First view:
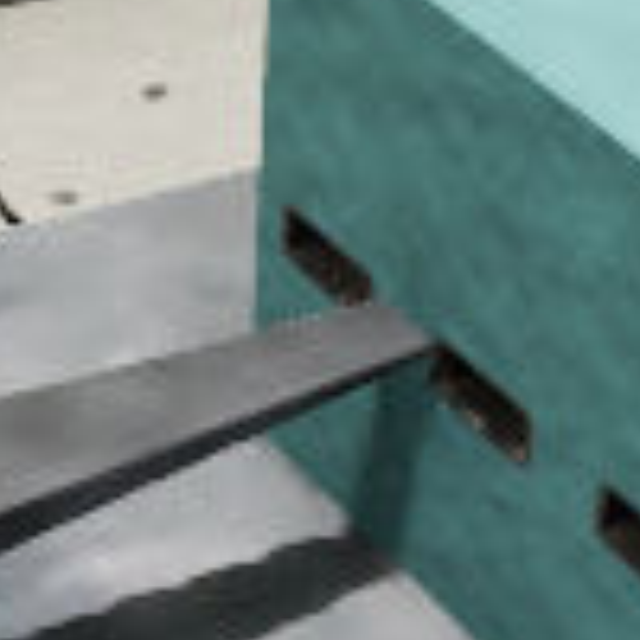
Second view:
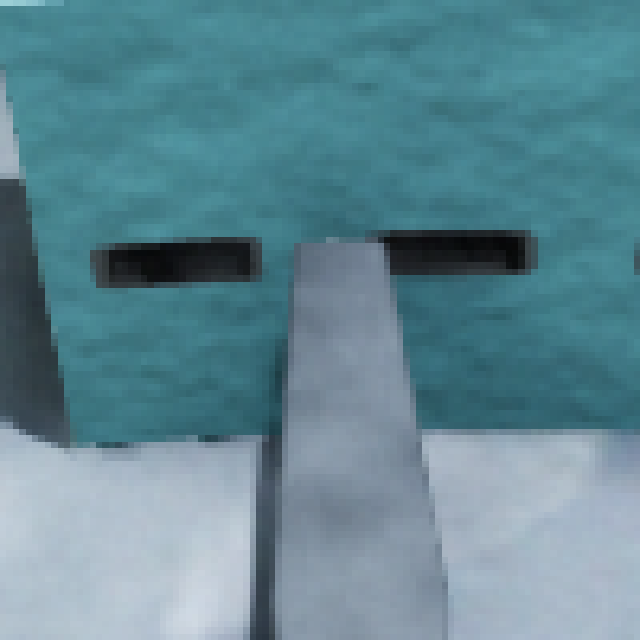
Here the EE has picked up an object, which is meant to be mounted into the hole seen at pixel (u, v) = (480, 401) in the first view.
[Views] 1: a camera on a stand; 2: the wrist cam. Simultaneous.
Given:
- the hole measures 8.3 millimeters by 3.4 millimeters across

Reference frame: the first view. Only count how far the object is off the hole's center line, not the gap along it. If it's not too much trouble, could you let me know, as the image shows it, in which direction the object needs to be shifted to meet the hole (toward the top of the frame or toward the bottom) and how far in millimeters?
Toward the bottom of the frame, 5 mm

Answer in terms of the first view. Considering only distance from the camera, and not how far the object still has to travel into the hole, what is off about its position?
It is too far from the camera
